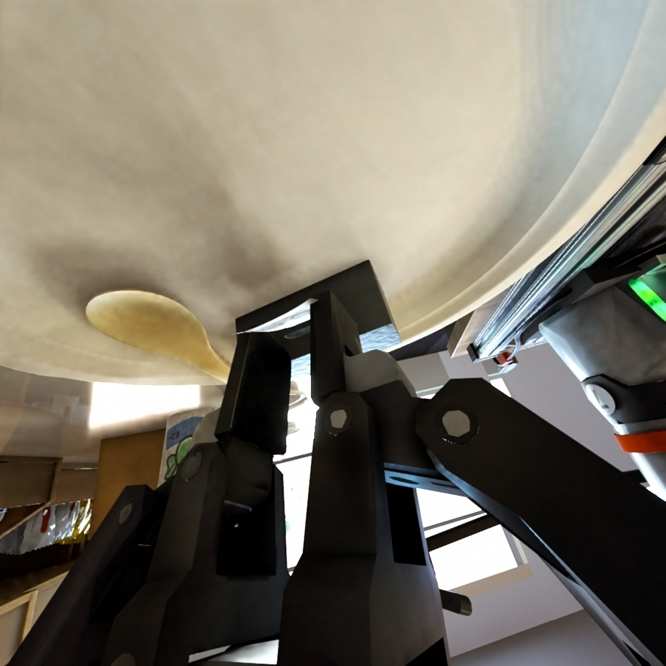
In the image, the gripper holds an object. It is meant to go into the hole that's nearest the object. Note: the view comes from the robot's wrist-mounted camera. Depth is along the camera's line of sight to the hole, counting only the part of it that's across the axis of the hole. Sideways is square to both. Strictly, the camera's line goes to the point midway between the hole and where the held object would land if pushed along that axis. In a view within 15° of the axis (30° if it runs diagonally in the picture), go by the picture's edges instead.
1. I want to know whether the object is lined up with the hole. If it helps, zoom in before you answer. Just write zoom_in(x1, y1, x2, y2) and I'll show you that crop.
zoom_in(210, 210, 390, 390)
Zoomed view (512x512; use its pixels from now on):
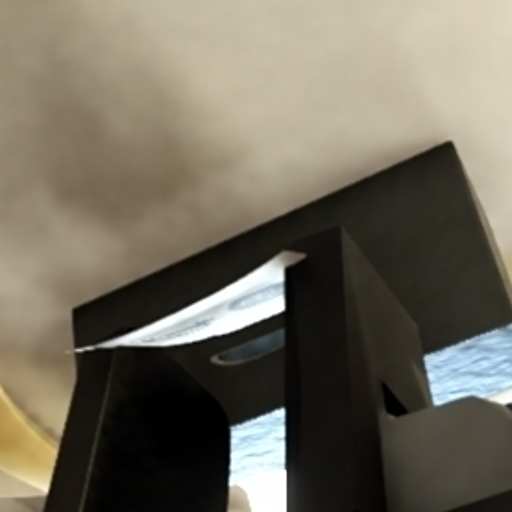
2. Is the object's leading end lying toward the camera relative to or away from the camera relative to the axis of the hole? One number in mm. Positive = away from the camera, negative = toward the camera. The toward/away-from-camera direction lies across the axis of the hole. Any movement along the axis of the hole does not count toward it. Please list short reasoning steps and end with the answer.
Leading end at [291, 303], hole at [291, 334]
Gap along the axis ≈ 8.1 mm
Pushed straight in, it lands at [313, 322]
Its miss has a component of 9.4 px toward the camera
Scale that way ≈ 5.26 px/mm
Offset = 9.4 / 5.26 = 1.8 mm
Final answer: -1.8
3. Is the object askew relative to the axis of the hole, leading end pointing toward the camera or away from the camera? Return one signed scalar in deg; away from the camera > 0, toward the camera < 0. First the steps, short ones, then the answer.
Leading end at [291, 303]
30 mm back along its center line: [204, 308]
If it were straight, that would be at [175, 206]
The difference has a component of 69.9 px toward the camera
At about 6.67 px/mm, that's 69.9 / 6.67 = 10.5 mm
Its tail end leans asin(10.5 / 30) = 20° that way, so its leading end points away from the camera
Final answer: 20
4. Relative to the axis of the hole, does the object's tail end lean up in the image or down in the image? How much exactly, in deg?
Down, 13°
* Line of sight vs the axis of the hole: 34°
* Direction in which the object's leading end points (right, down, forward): [0.24, -0.08, 0.97]
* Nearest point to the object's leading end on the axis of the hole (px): [268, 316]
